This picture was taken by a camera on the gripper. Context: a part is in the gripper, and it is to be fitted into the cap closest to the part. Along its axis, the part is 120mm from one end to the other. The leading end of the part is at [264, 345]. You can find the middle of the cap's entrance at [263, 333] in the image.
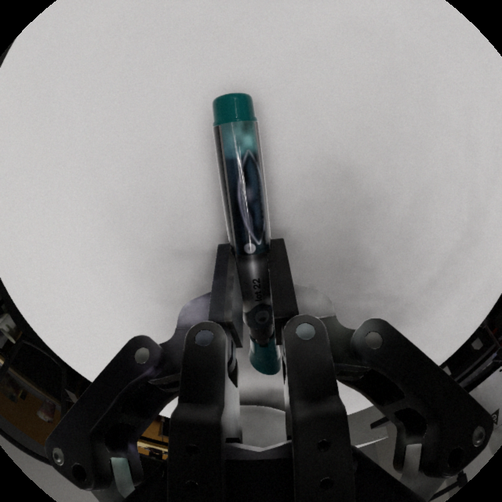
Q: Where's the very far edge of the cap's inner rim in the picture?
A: [261, 325]

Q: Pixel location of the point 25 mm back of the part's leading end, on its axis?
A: [261, 315]

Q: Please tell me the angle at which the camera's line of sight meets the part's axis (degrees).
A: 37.4°

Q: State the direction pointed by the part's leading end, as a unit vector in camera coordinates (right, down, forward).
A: [0.11, 0.88, 0.46]

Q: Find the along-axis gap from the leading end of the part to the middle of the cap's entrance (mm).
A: 0.8 mm

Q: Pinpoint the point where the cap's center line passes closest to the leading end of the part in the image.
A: [262, 332]

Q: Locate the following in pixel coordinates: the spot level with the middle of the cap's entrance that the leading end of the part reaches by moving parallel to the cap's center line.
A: [264, 346]

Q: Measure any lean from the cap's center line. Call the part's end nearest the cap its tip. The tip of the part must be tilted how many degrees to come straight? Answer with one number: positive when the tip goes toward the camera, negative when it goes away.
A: -3.0°

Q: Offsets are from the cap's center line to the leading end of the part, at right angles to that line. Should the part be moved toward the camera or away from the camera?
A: away from the camera

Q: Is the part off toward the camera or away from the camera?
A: toward the camera

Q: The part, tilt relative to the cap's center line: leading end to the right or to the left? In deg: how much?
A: left, 1.4°
